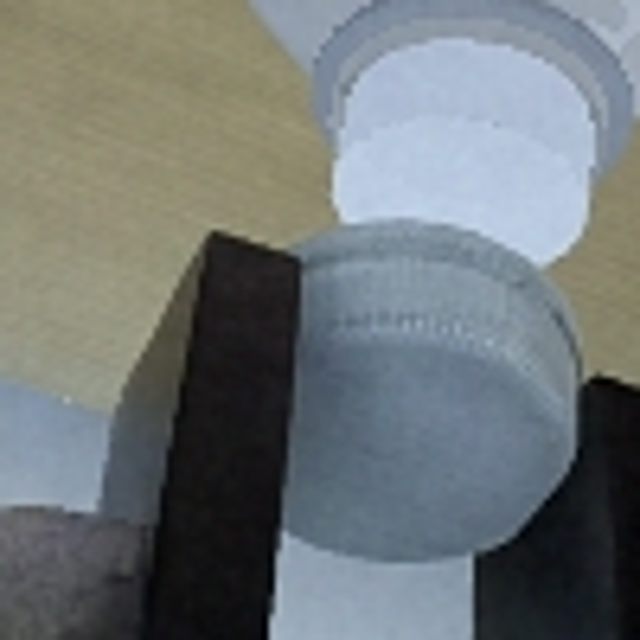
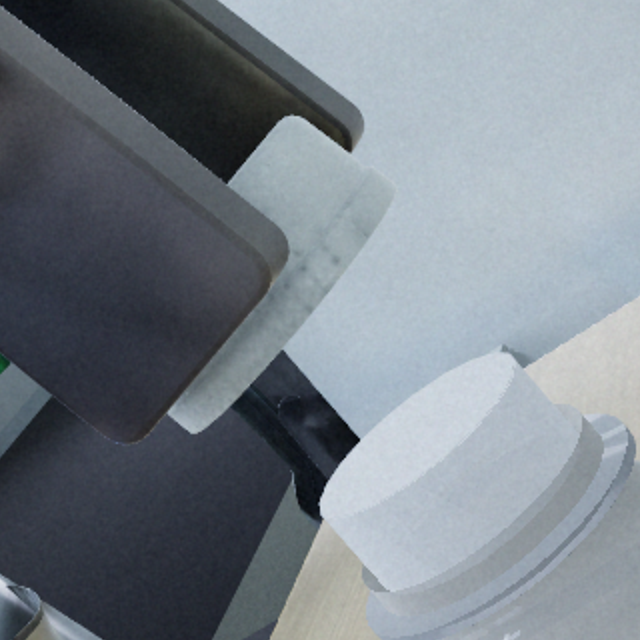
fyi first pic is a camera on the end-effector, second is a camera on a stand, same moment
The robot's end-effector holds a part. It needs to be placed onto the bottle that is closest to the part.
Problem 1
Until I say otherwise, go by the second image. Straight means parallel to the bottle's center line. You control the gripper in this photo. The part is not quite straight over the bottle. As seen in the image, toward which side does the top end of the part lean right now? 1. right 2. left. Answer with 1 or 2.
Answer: 2
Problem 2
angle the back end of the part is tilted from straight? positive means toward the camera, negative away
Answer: -4.3°
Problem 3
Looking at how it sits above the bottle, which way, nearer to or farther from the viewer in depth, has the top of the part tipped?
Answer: Away from the viewer
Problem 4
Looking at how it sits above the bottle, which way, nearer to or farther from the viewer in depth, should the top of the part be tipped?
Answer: Toward the viewer
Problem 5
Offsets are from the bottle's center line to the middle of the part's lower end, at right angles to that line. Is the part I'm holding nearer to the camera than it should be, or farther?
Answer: It's nearer than it should be.
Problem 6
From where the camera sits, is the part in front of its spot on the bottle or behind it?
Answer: in front
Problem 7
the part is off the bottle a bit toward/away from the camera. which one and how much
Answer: toward, 3 mm
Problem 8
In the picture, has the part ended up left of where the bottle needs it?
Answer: Yes
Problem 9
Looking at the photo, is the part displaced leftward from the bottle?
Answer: Yes
